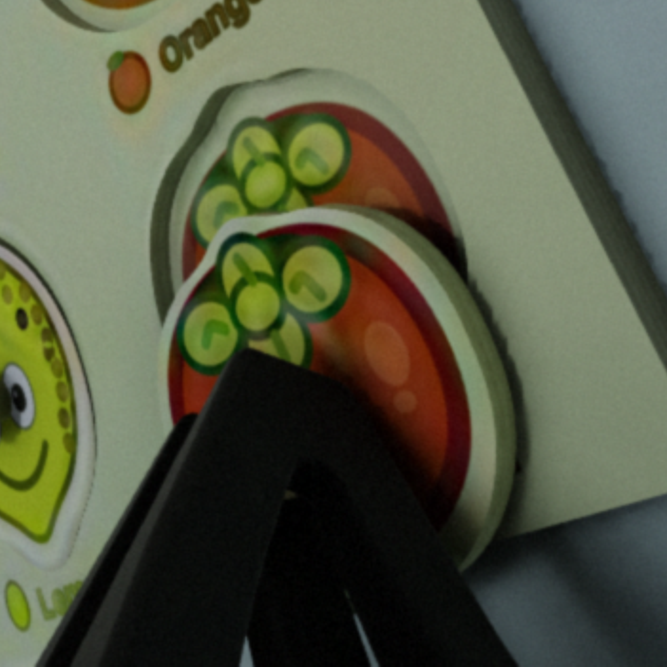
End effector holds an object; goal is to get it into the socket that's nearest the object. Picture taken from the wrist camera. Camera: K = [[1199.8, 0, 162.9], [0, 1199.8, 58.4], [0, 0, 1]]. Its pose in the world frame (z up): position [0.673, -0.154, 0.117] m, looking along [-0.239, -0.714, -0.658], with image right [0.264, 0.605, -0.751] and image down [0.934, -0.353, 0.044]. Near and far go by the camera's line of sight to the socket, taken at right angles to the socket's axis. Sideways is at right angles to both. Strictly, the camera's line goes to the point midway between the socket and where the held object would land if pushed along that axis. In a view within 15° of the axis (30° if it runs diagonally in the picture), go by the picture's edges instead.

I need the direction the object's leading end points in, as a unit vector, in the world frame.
[-0.01, -0.01, -1.00]
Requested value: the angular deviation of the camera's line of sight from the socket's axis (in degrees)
44°
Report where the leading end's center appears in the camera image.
(322, 400)
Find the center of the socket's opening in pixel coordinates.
(289, 269)
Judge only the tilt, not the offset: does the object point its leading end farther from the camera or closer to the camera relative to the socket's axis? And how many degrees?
0°
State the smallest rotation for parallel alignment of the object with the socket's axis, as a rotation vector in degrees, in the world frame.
[0, -1, 0]
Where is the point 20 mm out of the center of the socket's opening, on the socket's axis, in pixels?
(171, 297)
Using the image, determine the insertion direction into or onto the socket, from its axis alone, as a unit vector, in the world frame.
[0.00, 0.00, -1.00]
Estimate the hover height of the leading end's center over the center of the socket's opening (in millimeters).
2 mm
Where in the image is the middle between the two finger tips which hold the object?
(260, 402)
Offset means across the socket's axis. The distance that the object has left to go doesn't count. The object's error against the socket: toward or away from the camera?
Toward
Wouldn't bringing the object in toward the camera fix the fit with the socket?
No
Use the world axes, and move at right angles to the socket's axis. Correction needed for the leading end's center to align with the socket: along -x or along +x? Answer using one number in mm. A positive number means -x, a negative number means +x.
16
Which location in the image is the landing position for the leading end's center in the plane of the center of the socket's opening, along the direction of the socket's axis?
(333, 396)
